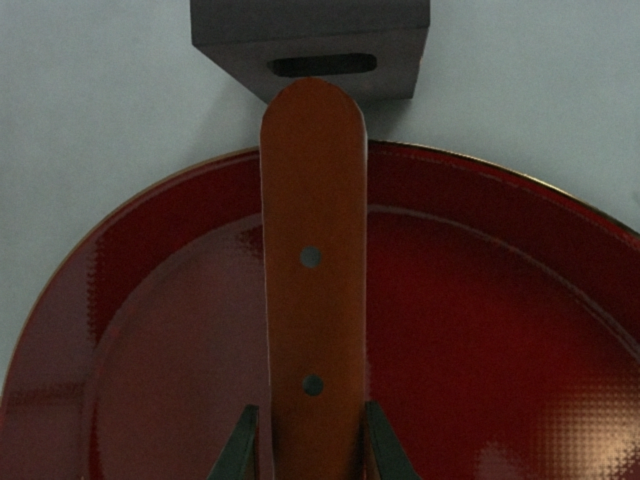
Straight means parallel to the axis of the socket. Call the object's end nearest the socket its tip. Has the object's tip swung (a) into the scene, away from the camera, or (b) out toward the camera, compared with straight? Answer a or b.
a

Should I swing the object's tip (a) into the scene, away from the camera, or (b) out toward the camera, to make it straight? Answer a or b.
b

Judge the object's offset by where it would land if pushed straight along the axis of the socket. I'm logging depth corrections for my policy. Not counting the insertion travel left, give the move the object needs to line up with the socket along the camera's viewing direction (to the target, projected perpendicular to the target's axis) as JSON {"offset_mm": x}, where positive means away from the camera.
{"offset_mm": 8}

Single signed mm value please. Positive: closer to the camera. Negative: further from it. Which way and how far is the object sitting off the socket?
8

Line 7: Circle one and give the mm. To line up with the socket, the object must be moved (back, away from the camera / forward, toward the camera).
Back, away from the camera, 8 mm

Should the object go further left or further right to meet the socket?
right

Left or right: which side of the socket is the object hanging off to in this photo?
left
